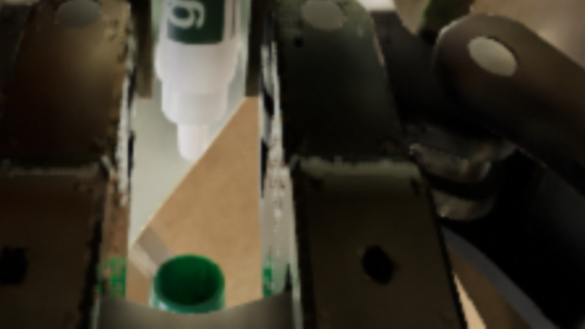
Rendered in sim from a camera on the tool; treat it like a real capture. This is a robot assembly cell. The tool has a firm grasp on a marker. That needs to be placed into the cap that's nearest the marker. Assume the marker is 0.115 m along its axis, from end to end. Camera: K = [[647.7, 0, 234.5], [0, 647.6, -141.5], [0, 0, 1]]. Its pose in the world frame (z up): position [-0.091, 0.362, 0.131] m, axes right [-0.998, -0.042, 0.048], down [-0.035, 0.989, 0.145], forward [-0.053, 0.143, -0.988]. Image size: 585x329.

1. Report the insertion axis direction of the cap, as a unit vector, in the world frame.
[0.00, 1.00, 0.00]
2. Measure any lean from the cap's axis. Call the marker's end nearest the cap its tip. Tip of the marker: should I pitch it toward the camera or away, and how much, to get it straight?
Toward, 6°
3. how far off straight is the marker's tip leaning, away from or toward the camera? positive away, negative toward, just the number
+6°
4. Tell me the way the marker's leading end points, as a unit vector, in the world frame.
[0.01, 0.99, -0.10]
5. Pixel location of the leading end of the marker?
[191, 159]
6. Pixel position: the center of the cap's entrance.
[189, 279]
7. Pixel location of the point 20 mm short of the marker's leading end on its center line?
[196, 72]
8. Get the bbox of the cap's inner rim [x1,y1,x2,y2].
[157, 256, 220, 305]
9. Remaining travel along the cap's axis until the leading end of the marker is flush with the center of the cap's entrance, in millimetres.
27.3 mm
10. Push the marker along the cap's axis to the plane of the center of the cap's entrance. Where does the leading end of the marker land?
[187, 280]
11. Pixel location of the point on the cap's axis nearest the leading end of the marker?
[193, 159]
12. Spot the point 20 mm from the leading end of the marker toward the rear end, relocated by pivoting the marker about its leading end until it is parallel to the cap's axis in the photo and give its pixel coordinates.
[194, 66]
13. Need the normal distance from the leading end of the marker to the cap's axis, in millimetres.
0.4
